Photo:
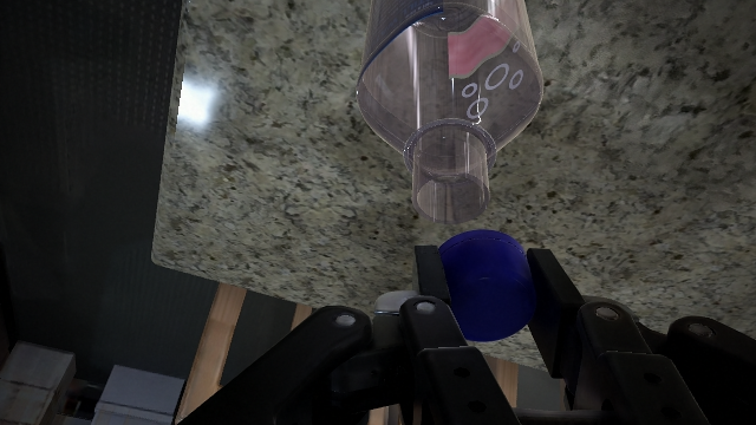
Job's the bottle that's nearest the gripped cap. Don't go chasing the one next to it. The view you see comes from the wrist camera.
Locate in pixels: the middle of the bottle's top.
(450, 199)
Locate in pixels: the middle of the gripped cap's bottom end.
(478, 266)
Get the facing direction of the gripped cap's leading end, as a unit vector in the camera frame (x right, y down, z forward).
[0.02, -0.59, 0.81]
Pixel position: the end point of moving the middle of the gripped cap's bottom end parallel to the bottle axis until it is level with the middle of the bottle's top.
(475, 218)
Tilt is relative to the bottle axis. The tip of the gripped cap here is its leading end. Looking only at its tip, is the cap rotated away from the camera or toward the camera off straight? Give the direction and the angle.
Away from the camera, 12°
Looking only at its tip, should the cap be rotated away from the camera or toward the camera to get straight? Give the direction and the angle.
Toward the camera, 12°
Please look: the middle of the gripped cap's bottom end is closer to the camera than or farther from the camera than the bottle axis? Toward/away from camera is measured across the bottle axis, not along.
farther
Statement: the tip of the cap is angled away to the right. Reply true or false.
false
